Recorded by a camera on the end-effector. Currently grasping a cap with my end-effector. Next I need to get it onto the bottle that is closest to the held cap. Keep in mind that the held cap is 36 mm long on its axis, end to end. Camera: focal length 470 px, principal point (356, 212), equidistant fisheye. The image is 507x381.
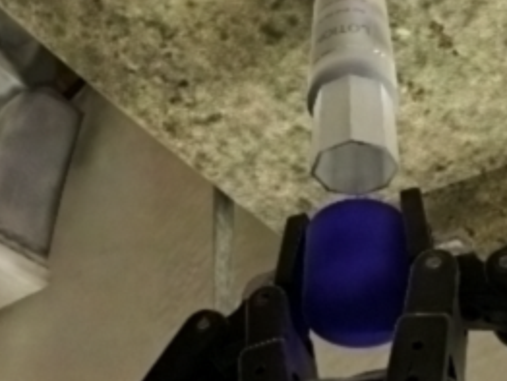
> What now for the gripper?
Swing the cap's tail end 13.1° further from the camera, pivoting on its leading end. Move the cap 15.0 mm nearer to the camera. Then push it straight on.
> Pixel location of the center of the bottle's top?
(354, 170)
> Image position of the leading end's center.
(358, 237)
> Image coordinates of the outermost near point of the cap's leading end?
(357, 198)
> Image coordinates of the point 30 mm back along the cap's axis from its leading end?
(361, 309)
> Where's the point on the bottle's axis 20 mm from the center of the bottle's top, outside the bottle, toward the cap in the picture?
(356, 220)
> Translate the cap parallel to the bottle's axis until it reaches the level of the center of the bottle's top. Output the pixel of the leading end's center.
(357, 196)
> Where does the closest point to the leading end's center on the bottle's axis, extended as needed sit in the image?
(356, 213)
